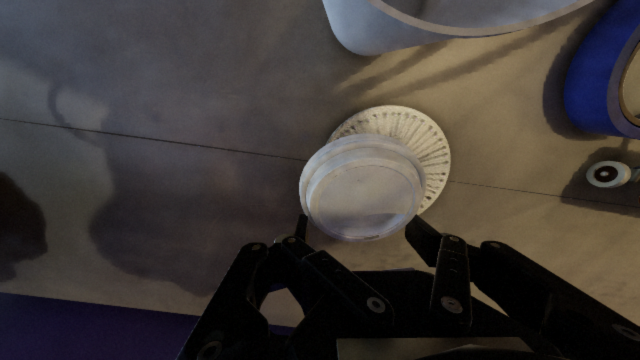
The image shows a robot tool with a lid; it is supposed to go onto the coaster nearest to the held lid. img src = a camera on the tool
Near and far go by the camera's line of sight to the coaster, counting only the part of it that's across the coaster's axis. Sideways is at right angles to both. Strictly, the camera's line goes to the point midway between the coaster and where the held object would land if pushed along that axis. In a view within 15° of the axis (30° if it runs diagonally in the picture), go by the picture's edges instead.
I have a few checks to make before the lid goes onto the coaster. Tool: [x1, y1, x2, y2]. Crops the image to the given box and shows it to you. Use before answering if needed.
[150, 0, 500, 350]
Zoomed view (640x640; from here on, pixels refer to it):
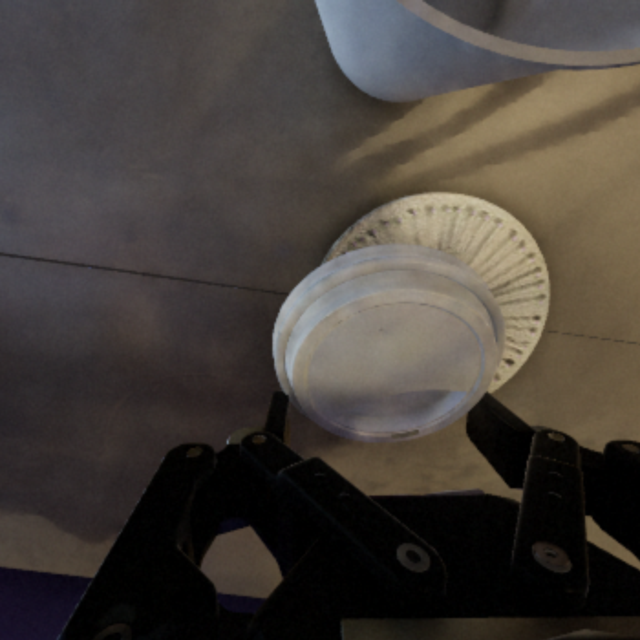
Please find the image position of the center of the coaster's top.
(426, 319)
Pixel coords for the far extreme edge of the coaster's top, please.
(471, 406)
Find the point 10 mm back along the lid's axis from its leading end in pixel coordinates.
(387, 365)
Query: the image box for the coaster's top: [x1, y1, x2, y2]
[308, 192, 550, 417]
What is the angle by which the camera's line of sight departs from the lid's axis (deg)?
40
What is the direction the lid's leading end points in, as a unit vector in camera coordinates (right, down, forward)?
[0.00, -0.58, 0.82]
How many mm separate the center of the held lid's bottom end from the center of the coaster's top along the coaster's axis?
15.7 mm
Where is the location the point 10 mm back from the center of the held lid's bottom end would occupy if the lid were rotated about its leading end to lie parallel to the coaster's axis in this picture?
(387, 360)
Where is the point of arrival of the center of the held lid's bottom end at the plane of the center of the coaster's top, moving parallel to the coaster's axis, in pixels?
(377, 333)
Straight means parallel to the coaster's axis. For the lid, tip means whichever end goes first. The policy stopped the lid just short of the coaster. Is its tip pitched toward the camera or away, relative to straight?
Its tip is pitched toward the camera.
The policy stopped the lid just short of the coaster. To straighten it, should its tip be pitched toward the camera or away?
Its tip should be pitched away from the camera.
